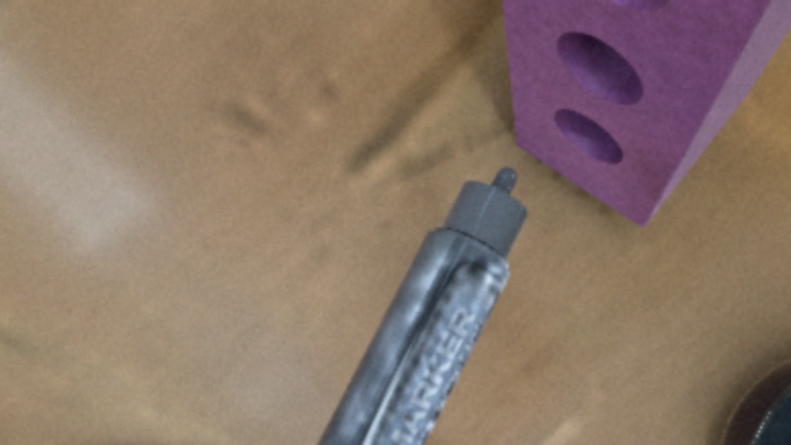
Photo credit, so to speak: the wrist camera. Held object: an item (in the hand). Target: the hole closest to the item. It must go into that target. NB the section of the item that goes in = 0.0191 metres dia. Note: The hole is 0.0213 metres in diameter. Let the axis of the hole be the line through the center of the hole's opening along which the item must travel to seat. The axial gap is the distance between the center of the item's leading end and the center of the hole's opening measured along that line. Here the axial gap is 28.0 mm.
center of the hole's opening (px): (598, 69)
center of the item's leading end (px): (511, 168)
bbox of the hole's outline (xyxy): [556, 31, 642, 105]
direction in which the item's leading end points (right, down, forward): [0.45, -0.89, 0.03]
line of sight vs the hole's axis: 66°
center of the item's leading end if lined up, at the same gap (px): (515, 180)
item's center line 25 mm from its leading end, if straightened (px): (436, 268)
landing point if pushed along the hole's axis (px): (598, 52)
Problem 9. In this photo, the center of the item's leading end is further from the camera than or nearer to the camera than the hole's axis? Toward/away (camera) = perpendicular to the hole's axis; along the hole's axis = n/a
nearer
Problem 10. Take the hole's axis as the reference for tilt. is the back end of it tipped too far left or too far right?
right
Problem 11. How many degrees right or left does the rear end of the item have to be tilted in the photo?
10° left.
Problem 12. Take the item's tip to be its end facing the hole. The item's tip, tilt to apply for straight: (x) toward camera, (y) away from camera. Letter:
x
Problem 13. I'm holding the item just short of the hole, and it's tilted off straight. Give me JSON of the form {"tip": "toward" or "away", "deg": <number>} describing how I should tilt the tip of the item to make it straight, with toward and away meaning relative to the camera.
{"tip": "toward", "deg": 7}
